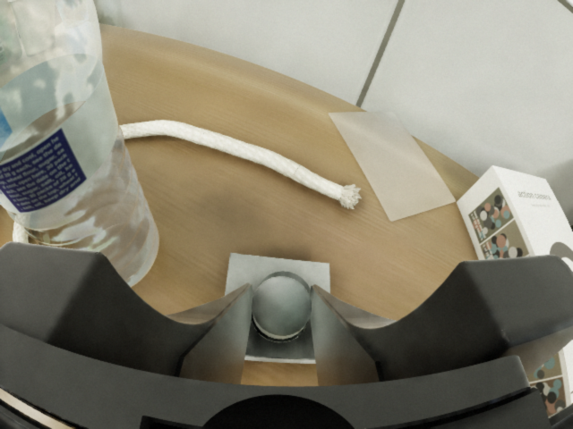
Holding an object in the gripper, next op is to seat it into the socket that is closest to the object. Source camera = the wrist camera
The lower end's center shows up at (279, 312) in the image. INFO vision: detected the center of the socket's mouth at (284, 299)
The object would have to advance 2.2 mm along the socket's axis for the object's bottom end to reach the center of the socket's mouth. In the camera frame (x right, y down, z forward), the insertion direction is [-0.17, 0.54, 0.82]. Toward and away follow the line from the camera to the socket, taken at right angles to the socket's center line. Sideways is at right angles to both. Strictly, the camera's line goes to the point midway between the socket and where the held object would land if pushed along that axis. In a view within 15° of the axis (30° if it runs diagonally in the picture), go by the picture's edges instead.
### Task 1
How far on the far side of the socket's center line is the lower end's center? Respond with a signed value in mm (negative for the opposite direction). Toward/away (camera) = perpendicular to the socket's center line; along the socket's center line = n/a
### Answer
-8.3
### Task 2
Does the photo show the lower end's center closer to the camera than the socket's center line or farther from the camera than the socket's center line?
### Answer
closer
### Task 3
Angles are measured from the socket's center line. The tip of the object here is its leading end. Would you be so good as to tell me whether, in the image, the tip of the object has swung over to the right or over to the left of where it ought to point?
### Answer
It has swung 4° over to the right.
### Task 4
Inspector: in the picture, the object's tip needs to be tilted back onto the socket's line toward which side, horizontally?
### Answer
Left
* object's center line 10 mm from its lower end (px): (281, 307)
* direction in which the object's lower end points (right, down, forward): [-0.12, 0.57, 0.82]
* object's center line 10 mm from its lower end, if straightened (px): (283, 307)
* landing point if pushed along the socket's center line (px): (279, 313)
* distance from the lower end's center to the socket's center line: 8.4 mm
